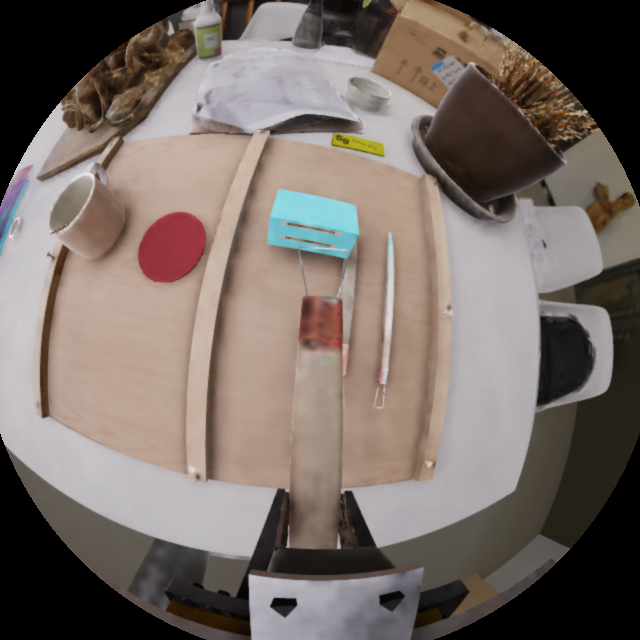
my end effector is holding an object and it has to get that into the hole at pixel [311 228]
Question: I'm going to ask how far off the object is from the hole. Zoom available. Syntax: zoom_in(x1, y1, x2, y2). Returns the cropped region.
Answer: zoom_in(230, 180, 540, 490)
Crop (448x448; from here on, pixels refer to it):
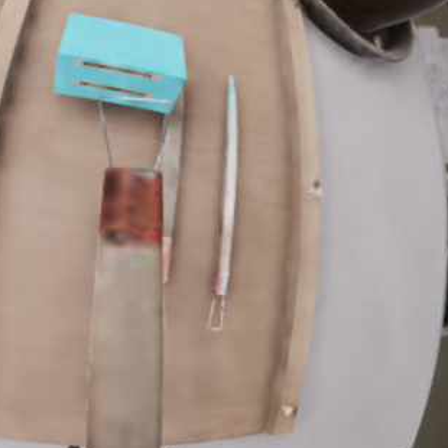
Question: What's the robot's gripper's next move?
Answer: Turn the object 10 deg clockwise, as seen from its back end. Shift the object 11.5 mm left and 1.2 mm away from the camera. Then guide it straight in.
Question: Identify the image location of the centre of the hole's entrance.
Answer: [118, 69]
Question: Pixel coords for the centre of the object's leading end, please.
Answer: [136, 98]
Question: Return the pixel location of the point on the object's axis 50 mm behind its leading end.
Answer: [133, 175]
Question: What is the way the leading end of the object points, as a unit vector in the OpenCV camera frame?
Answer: [0.04, -0.89, 0.46]
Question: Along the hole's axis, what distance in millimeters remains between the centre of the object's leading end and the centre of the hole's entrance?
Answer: 25.2 mm
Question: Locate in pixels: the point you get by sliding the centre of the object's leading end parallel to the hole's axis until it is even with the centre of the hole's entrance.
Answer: [137, 69]
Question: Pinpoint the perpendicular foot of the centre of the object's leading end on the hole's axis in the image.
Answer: [115, 98]
